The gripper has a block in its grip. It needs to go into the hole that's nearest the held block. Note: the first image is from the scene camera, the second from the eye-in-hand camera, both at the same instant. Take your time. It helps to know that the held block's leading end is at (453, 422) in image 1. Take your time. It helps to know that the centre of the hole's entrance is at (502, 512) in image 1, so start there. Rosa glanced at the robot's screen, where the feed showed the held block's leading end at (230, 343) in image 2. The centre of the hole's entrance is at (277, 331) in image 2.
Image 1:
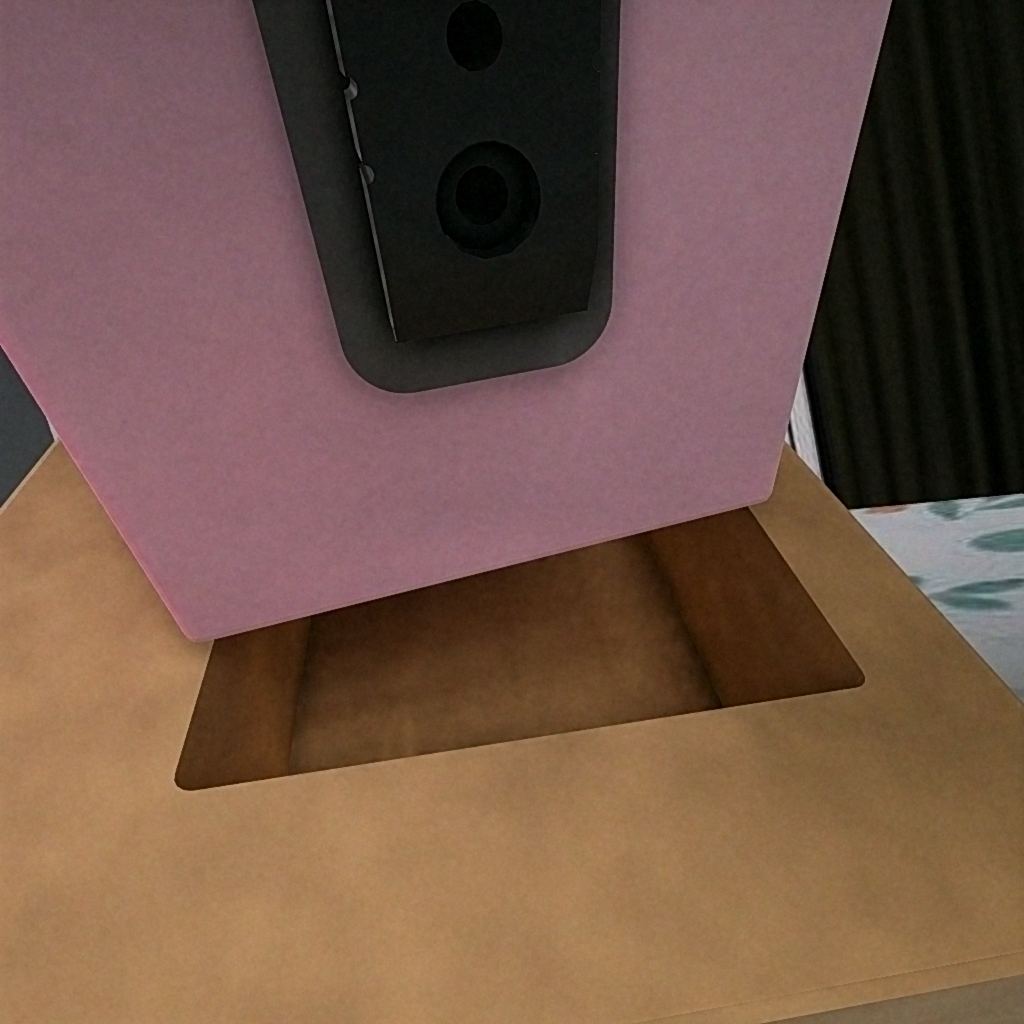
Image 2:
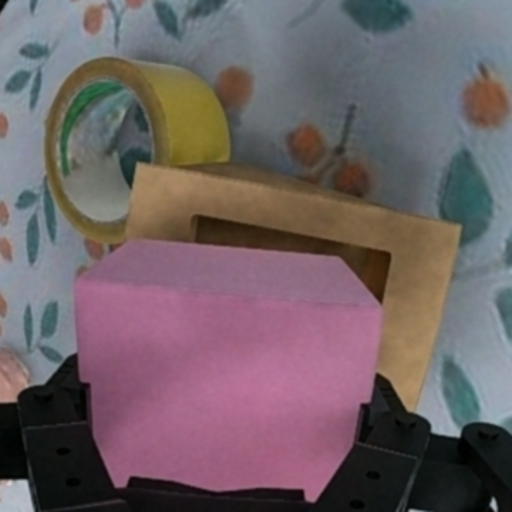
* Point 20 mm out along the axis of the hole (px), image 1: (501, 387)
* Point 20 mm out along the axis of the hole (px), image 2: (281, 348)
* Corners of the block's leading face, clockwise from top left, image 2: (131, 237), (346, 255), (319, 434), (127, 418)
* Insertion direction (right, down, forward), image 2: [0.00, -0.11, 0.99]
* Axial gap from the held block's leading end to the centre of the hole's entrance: 6 mm
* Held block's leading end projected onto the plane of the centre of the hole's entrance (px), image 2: (230, 338)
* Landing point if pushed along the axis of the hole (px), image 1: (455, 454)

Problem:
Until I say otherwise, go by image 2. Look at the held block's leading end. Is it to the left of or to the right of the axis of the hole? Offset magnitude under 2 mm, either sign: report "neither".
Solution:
Left

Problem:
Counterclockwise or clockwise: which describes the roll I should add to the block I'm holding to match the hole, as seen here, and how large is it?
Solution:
Clockwise, 6°.

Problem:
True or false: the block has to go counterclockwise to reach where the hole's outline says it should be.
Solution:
False.

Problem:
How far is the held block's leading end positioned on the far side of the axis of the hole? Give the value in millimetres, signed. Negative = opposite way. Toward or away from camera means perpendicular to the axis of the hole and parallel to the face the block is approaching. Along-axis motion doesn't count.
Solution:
1

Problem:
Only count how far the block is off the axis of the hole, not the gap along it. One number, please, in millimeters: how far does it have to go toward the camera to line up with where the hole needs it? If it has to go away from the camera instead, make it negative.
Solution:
+1 mm

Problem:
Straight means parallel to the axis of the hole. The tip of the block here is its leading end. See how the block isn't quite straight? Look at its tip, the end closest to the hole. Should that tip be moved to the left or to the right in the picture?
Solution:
Left

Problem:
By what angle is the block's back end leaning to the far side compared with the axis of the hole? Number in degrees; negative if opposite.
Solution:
4
